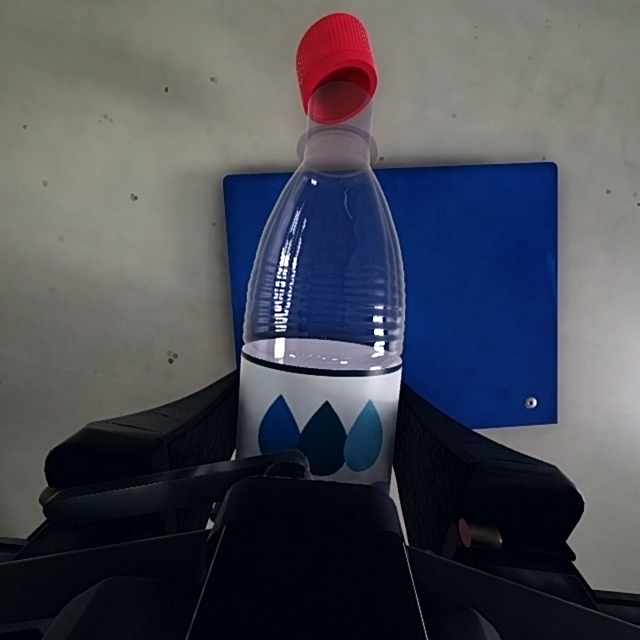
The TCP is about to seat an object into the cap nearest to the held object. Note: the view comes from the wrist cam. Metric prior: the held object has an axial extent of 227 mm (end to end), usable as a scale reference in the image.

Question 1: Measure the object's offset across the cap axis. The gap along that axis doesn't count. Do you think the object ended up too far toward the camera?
Yes

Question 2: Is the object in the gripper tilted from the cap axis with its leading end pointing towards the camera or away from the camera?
away

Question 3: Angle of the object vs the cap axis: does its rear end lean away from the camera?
no

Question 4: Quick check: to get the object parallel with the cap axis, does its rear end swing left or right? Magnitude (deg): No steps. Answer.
right, 17°

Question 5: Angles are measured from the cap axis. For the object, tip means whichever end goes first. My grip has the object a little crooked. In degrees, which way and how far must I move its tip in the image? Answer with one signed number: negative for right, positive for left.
17°
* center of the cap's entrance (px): (339, 96)
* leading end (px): (340, 110)
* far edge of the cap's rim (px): (343, 117)
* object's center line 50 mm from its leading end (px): (330, 240)
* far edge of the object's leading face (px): (344, 132)
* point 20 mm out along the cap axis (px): (349, 144)
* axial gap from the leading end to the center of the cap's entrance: 11.6 mm
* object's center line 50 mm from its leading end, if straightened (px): (367, 238)
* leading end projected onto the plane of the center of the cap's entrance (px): (334, 79)
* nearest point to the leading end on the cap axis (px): (345, 124)
